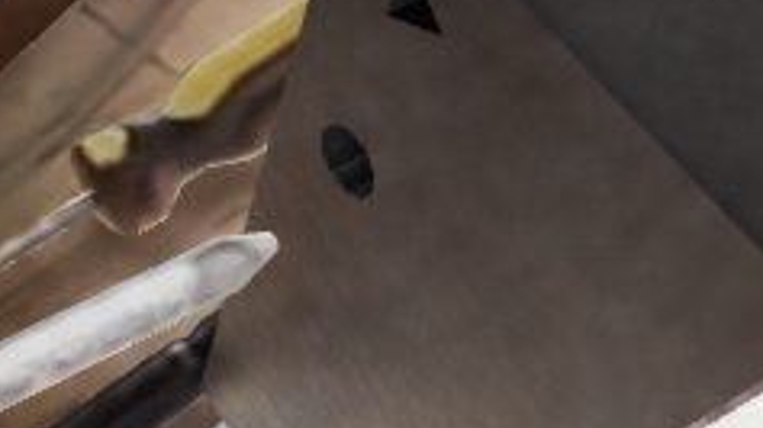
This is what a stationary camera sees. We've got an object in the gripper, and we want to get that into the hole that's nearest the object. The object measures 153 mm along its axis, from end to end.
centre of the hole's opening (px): [346, 161]
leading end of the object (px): [272, 242]
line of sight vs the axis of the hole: 61°
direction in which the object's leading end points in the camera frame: [0.84, -0.41, 0.35]
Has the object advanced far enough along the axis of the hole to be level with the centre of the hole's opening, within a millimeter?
no
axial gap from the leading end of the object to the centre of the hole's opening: 7 mm
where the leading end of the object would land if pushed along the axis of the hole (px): [343, 202]
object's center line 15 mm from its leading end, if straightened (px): [111, 331]
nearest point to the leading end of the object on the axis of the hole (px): [272, 201]
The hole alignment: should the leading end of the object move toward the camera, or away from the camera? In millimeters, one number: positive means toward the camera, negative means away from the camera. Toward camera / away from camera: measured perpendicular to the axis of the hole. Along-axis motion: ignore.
4
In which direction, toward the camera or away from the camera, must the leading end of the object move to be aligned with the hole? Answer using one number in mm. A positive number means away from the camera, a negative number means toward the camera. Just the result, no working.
-4
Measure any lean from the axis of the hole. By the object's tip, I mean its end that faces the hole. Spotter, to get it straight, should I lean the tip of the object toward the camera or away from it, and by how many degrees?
Toward the camera, 3°
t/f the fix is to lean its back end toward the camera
false
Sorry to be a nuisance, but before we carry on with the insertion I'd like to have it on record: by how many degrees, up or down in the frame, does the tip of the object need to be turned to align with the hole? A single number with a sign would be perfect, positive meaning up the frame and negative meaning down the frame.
+3°
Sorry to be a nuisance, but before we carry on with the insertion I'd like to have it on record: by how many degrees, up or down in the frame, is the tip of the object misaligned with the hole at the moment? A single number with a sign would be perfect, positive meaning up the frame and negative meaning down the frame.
-3°
